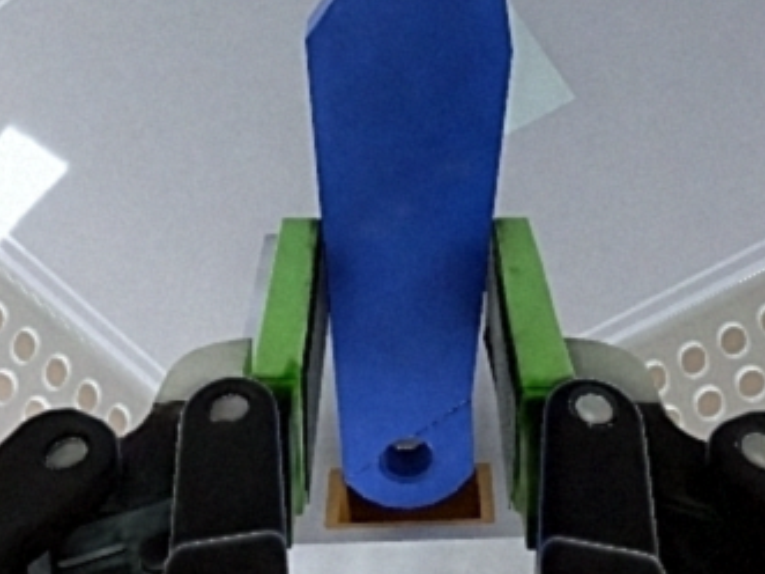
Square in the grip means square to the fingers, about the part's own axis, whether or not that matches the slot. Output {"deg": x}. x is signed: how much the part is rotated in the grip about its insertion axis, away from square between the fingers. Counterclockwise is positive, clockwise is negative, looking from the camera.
{"deg": 2}
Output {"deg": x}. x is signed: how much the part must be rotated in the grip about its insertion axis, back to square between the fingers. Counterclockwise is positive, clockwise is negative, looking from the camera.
{"deg": -2}
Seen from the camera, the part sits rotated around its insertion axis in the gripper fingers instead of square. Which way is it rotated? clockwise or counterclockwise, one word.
counterclockwise
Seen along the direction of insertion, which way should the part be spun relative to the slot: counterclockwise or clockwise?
It should be spun clockwise.
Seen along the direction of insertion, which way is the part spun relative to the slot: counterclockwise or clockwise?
It's spun counterclockwise.
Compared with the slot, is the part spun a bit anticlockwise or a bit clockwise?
anticlockwise
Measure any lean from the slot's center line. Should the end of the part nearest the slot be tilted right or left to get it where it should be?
right
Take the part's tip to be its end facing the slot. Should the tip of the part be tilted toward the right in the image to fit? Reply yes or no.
yes
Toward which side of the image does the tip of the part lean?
Left
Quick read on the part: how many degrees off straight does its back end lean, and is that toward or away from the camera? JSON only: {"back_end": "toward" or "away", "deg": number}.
{"back_end": "away", "deg": 3}
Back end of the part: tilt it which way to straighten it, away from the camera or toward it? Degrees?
Toward the camera, 3°
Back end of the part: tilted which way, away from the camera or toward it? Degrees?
Away from the camera, 3°
